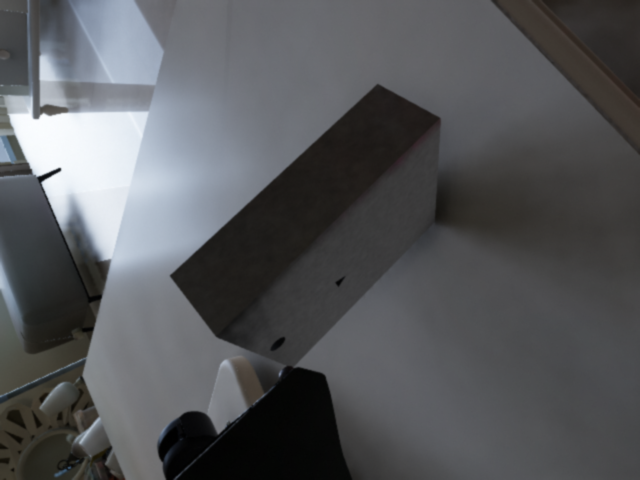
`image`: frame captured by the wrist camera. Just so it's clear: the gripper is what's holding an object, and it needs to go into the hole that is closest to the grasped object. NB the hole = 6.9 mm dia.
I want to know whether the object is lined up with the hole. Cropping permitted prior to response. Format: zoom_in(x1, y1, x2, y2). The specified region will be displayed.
zoom_in(220, 320, 320, 420)
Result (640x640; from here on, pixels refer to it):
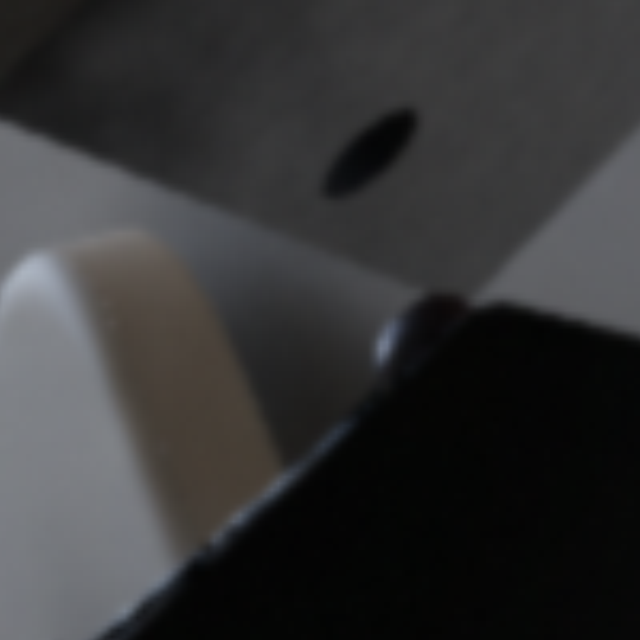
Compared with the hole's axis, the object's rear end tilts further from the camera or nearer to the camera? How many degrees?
7.6 deg further
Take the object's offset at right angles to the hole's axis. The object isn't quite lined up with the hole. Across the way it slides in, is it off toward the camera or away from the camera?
toward
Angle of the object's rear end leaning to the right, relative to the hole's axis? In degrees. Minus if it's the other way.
0.7
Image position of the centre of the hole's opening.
(370, 154)
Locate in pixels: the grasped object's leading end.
(404, 320)
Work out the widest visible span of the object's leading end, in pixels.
118
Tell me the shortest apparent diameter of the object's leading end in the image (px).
20
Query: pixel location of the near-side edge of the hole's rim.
(357, 136)
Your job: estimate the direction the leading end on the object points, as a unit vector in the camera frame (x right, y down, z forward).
[-0.68, -0.64, 0.34]
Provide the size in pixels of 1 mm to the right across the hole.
17.7
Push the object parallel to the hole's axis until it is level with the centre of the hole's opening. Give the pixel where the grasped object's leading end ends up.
(301, 196)
